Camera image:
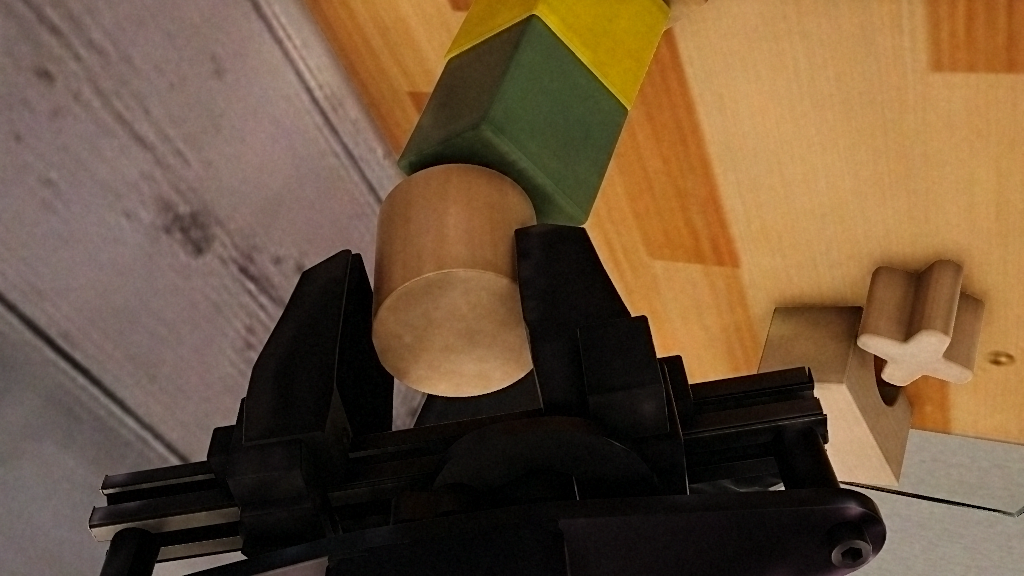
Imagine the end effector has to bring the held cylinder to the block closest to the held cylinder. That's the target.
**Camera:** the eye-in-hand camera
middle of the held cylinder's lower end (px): (456, 227)
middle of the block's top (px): (488, 196)
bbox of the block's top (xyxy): [389, 127, 589, 255]
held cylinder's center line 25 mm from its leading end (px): (460, 323)
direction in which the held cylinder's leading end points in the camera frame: [-0.06, -0.66, 0.75]
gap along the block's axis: 8.0 mm
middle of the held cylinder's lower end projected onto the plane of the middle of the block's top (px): (472, 193)
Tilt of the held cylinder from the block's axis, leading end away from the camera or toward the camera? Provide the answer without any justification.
away
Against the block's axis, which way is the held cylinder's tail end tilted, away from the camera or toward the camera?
toward
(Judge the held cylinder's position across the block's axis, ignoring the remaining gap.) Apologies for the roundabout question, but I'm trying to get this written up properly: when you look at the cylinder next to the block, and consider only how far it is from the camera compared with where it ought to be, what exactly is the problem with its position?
It's too far from the camera
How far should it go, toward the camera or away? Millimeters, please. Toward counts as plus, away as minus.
+1.2 mm
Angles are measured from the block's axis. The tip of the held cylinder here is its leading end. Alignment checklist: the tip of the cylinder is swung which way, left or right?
left
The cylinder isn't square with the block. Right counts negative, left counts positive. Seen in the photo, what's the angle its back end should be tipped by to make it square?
16.7°
